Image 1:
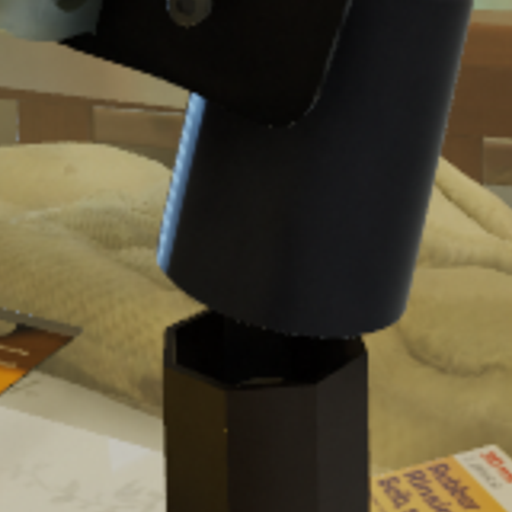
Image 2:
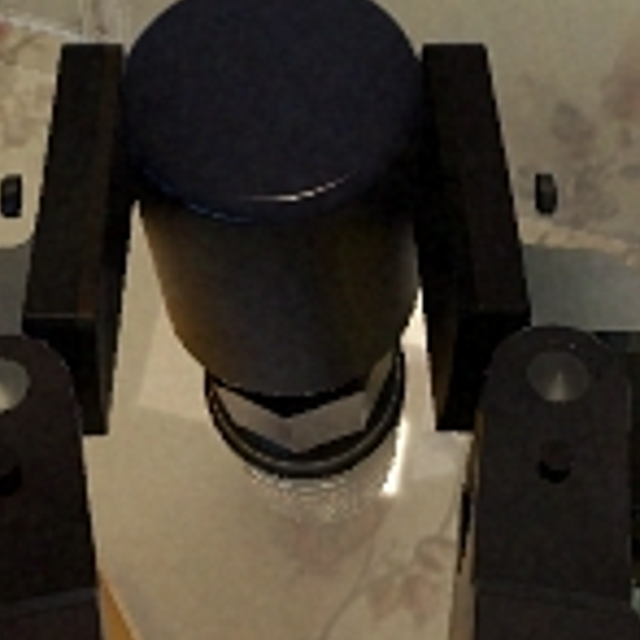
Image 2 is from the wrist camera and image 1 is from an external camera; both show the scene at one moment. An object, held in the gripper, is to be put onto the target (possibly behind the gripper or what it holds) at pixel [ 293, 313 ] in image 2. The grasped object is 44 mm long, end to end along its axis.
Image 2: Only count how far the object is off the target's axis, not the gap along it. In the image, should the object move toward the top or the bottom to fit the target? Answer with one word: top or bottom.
bottom
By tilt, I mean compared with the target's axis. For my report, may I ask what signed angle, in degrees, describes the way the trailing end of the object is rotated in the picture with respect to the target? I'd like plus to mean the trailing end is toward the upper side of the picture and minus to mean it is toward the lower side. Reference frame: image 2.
+13°
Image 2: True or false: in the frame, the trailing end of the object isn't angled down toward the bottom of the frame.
True
